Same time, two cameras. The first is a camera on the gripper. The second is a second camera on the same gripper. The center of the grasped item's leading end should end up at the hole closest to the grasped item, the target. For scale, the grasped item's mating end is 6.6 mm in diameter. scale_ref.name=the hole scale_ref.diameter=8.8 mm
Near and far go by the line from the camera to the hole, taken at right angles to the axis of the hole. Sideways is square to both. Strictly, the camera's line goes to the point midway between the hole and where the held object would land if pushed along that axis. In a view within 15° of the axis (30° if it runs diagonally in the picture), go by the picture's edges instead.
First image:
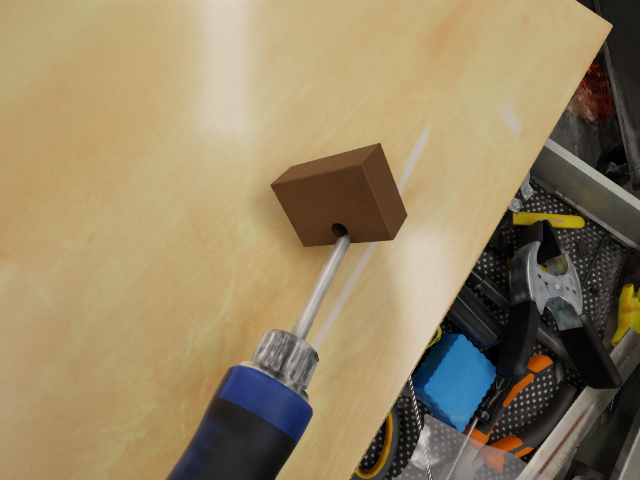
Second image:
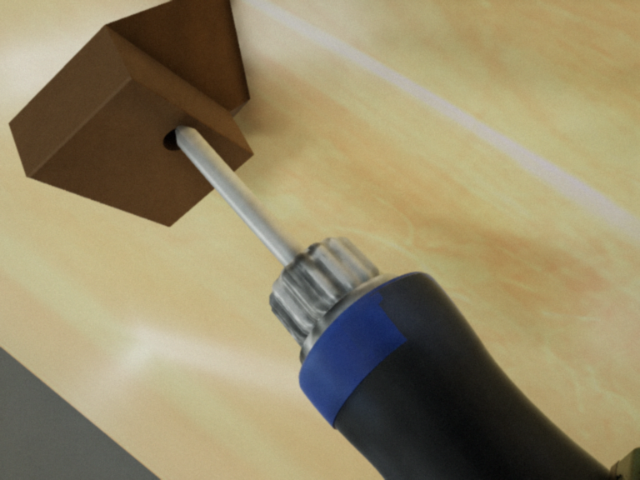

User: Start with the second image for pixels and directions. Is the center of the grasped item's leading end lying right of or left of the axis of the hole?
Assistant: right
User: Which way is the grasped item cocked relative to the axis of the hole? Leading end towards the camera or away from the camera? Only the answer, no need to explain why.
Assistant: away
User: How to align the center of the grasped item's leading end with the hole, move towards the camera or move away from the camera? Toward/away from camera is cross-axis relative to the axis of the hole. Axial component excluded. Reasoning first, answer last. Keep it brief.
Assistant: The second image: leading end at (180, 129), hole at (178, 139)
The first image: leading end at (346, 236), hole at (339, 230)
Let g be the gap along the axis, d the offset away from the second image's camera, and s the offset to the right in the second image
s ≈ 1.7 mm
In the second image it looks -2.1 mm out along the axis: 0.76 g + 0.65 d = -2.1
In the first image it looks 4.5 mm across the axis (right is positive): -0.87 d + 0.49 s = 4.5
Solving: g = 0.8 mm, d = -4.2 mm
Answer: away
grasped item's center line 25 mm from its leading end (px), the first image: (325, 277)
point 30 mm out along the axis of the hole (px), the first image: (309, 270)
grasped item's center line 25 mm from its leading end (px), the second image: (228, 187)
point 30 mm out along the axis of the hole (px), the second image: (219, 220)
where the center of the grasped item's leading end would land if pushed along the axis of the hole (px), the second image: (179, 127)
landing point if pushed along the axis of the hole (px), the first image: (347, 235)
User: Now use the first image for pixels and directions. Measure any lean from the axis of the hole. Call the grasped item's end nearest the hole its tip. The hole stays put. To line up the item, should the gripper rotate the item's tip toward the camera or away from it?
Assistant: Rotate the tip 7° away from the camera.
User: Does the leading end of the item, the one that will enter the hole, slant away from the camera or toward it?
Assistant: toward
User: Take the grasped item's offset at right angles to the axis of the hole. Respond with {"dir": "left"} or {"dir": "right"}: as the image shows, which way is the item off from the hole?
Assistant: {"dir": "right"}
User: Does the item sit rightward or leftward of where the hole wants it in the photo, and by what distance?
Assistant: Rightward, 4.5 mm
